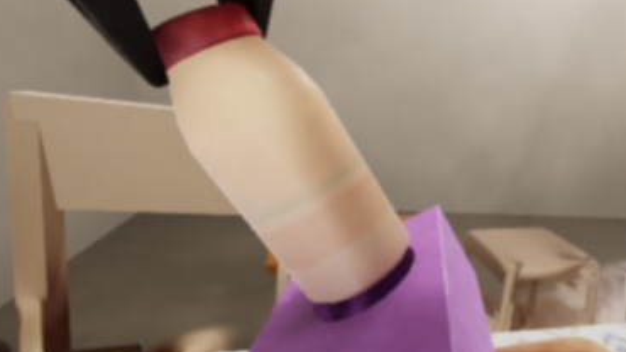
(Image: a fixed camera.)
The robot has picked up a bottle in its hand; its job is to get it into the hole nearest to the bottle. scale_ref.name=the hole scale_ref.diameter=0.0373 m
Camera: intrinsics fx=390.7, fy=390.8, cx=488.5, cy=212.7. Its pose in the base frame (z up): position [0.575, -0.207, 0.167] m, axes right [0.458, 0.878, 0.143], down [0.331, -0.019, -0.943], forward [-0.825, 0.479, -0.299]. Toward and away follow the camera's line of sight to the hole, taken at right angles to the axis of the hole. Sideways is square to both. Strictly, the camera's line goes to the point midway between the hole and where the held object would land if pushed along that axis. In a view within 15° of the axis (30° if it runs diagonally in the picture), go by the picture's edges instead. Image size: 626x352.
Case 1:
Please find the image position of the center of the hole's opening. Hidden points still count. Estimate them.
[364, 279]
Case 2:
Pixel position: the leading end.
[363, 268]
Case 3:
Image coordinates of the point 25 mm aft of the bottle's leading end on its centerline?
[320, 206]
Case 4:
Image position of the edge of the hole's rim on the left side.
[313, 315]
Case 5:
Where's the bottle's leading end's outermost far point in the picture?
[353, 254]
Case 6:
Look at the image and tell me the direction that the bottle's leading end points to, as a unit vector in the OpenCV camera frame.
[0.40, 0.82, 0.40]
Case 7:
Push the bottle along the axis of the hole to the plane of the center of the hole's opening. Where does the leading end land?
[369, 276]
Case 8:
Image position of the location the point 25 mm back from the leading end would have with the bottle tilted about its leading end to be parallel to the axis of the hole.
[320, 206]
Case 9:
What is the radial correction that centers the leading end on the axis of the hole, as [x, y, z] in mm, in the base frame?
[0.3, -1.5, -0.9]
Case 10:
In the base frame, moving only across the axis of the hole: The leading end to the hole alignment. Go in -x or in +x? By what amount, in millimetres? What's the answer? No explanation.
0.3 mm +x
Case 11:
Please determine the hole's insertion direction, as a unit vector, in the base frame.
[0.11, 0.53, -0.84]
